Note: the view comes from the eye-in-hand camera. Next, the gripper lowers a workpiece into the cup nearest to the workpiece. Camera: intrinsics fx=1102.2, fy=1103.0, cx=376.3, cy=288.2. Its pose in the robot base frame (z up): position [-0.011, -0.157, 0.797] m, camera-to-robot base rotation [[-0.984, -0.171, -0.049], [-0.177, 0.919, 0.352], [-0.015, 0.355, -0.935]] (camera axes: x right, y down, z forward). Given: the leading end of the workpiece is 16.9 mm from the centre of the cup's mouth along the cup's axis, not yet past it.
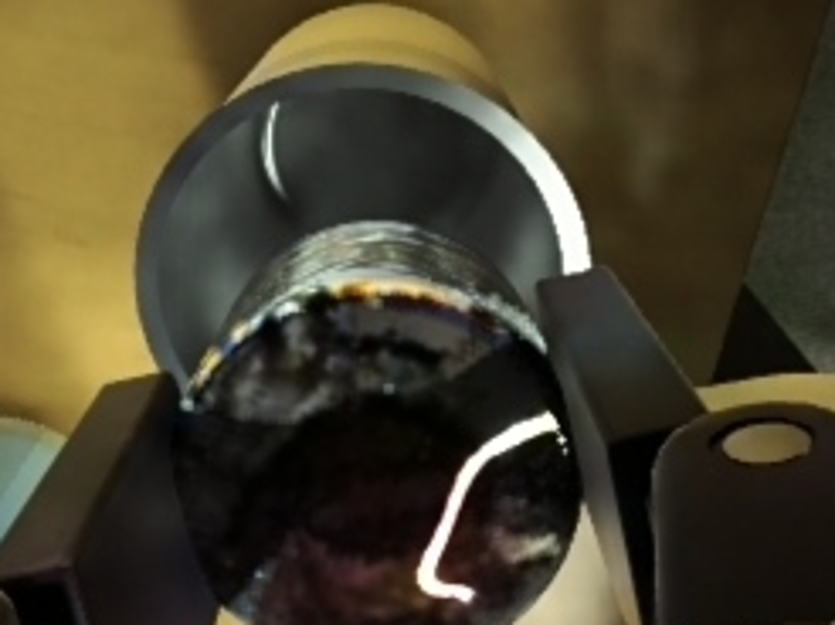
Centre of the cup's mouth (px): (361, 289)
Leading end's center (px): (379, 381)
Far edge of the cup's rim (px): (352, 468)
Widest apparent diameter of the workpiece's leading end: 329 px
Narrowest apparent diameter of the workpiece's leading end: 310 px
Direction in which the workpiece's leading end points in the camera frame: [0.00, -0.25, 0.97]
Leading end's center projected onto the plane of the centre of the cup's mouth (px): (380, 324)
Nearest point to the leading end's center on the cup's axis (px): (356, 343)
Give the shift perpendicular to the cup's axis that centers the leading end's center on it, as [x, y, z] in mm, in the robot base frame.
[3.3, -4.3, 0.0]
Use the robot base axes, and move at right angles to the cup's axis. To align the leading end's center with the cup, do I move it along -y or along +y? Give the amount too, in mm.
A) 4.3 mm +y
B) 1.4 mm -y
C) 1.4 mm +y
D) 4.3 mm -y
D
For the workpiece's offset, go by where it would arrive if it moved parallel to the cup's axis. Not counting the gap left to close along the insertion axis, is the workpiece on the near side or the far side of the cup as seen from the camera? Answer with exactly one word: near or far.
far
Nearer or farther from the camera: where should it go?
nearer
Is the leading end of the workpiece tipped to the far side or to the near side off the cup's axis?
Far side
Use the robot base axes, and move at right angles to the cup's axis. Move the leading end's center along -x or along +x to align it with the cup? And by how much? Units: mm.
+x, 3.3 mm
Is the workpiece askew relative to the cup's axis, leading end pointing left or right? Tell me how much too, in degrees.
0°
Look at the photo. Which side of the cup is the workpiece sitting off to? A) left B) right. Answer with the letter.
B
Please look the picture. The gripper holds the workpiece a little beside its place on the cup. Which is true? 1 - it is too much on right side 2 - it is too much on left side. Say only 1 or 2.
1
